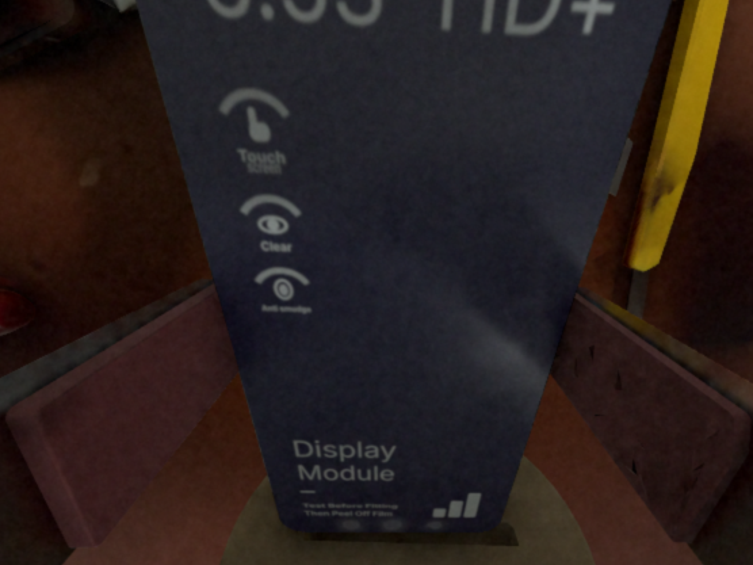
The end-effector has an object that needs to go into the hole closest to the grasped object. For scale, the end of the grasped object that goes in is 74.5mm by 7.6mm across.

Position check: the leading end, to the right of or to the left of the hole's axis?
left
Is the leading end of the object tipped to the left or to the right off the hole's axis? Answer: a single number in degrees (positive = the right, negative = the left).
0.4
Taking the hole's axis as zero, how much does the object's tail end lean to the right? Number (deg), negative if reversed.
-0.4
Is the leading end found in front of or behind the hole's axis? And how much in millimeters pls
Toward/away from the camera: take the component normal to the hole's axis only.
0.0 mm
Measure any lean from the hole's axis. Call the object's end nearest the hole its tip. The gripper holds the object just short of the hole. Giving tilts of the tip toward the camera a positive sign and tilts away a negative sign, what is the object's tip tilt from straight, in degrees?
-6.7°
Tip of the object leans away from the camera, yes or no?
Yes
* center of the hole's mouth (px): (412, 530)
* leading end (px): (391, 522)
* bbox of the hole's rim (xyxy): [304, 517, 516, 546]
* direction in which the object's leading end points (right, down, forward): [-0.05, 0.86, 0.50]
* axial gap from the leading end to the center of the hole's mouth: 3.6 mm
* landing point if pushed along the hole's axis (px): (391, 529)
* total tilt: 6.7 deg
